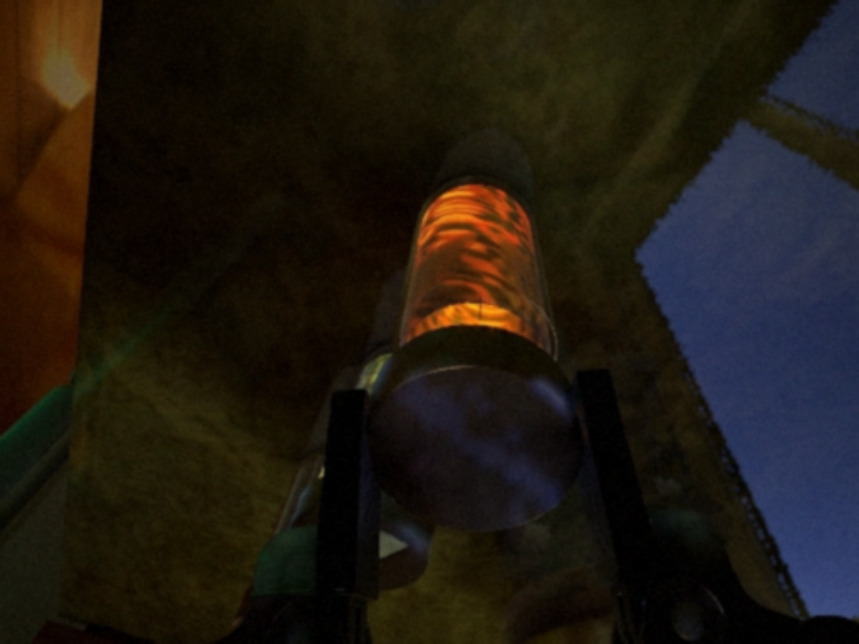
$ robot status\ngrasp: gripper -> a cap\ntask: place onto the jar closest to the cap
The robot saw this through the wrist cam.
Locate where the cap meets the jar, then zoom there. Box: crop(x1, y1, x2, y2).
crop(340, 300, 650, 610)
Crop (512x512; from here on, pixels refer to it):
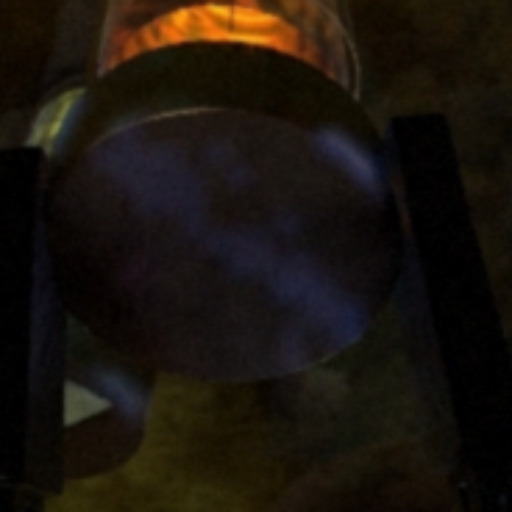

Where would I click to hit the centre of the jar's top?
(218, 144)

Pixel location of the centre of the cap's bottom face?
(216, 187)

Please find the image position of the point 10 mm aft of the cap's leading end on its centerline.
(214, 238)

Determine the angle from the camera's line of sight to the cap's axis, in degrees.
39°

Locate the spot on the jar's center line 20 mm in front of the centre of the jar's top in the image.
(211, 251)

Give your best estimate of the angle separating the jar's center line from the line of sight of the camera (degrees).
41°

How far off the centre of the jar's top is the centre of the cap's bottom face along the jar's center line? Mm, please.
8.2 mm

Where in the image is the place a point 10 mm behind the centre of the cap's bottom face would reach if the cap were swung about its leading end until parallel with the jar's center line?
(212, 243)

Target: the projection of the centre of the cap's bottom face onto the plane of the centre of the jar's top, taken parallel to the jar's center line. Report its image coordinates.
(219, 147)

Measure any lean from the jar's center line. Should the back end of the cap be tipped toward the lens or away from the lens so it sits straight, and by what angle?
Away from the lens, 5°

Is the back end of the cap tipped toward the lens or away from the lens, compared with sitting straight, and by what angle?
Toward the lens, 5°

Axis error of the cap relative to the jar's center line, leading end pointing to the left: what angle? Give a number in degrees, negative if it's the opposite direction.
1

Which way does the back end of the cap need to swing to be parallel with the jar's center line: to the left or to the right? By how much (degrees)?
left, 1°

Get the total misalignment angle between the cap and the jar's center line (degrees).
6°
